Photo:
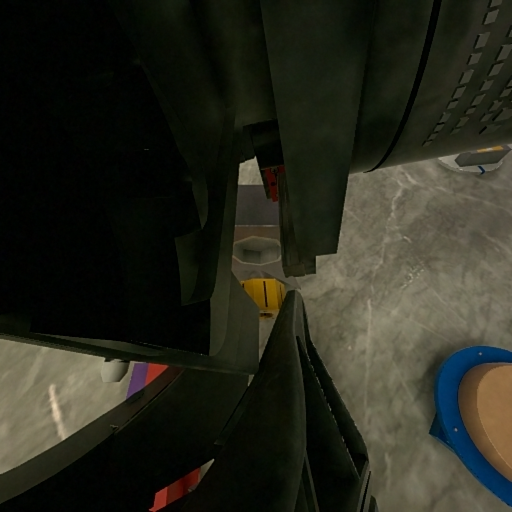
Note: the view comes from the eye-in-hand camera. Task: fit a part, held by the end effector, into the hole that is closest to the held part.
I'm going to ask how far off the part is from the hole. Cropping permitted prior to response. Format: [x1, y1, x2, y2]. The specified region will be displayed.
[200, 210, 310, 320]
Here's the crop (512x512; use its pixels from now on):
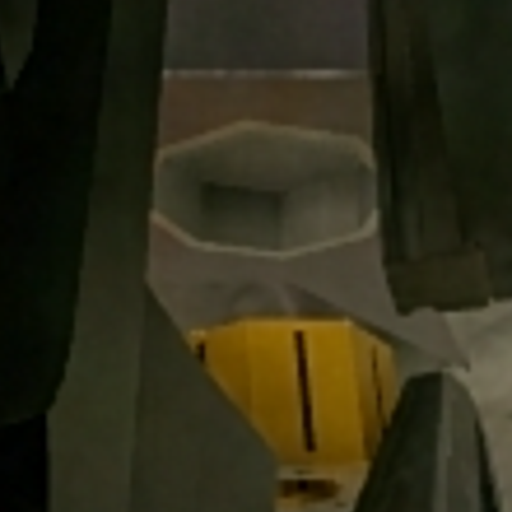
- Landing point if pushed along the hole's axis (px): (265, 197)
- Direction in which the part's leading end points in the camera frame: [-0.07, -0.89, 0.45]
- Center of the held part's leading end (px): (264, 356)

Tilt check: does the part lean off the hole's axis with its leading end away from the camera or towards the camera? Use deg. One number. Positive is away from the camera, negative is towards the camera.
-2
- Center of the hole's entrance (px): (266, 197)
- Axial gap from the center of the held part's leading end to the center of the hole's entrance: 23.8 mm

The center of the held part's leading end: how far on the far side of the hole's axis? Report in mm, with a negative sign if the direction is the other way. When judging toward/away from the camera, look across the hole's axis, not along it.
-0.1

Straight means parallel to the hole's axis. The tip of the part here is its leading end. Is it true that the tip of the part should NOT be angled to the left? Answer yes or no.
yes

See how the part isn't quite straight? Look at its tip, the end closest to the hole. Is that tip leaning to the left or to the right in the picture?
Left
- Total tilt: 5°
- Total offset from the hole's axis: 0.2 mm
